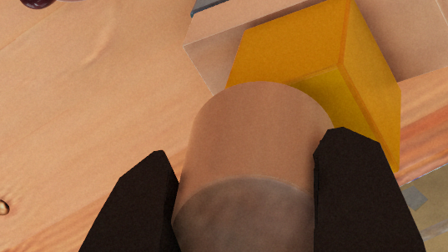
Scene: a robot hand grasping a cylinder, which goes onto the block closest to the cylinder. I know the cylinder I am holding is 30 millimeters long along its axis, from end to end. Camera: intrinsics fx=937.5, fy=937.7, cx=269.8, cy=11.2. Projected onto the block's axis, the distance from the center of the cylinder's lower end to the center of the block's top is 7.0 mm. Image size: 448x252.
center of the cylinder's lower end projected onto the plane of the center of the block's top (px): [268, 121]
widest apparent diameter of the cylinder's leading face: 147 px
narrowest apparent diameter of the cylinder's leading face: 121 px
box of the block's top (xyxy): [216, 63, 401, 208]
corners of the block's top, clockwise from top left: [216, 105], [341, 63], [401, 173], [280, 208]
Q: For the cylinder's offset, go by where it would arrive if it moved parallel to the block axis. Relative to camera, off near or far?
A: Near
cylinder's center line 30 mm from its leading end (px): [253, 244]
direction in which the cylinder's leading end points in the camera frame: [0.05, -0.46, 0.89]
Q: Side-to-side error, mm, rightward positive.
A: -9.0 mm
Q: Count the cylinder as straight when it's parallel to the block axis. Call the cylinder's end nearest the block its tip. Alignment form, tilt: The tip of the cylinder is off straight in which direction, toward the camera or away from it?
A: The tip is off straight by 4° away from the camera.
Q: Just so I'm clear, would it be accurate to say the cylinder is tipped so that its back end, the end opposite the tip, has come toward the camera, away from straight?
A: Yes
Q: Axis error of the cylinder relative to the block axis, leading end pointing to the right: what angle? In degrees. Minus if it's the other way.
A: -5
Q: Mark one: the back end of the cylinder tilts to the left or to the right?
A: right
